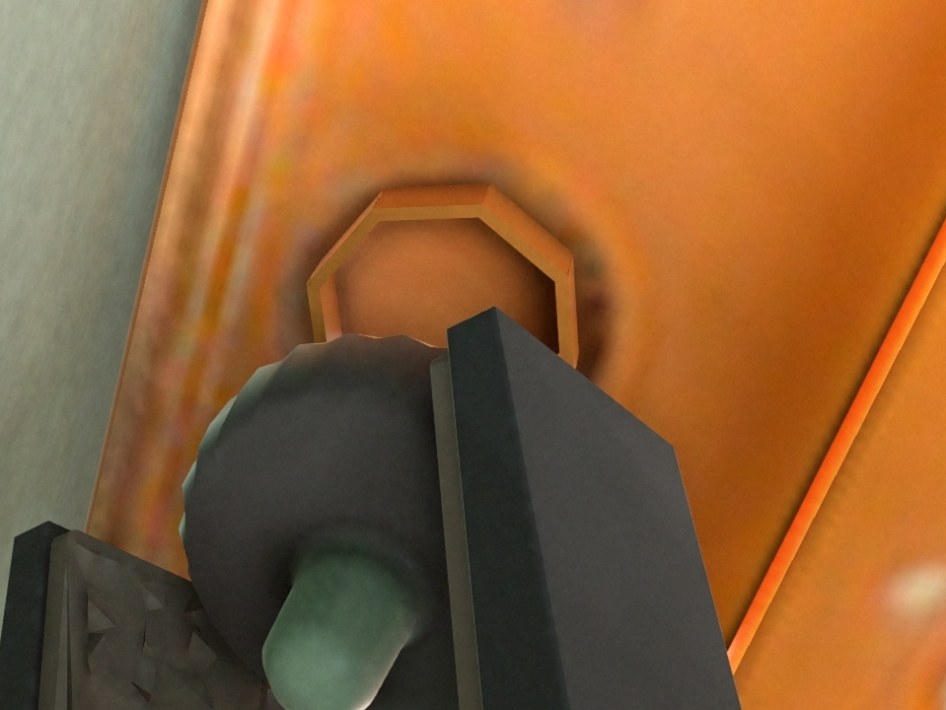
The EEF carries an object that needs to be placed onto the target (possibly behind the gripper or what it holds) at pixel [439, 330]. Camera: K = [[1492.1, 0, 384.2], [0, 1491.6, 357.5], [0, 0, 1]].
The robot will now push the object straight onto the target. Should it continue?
Not yet. Swing the object's back end 5 deg right and 4 deg to the near side, pivoting on its leading end. Shift the object 2.6 mm left. Then slide it straight on.
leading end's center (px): [403, 511]
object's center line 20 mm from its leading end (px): [328, 653]
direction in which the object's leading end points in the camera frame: [0.30, -0.45, 0.84]
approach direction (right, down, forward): [0.19, -0.43, 0.89]
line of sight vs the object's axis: 37 deg
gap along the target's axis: 35.2 mm
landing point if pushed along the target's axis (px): [460, 343]
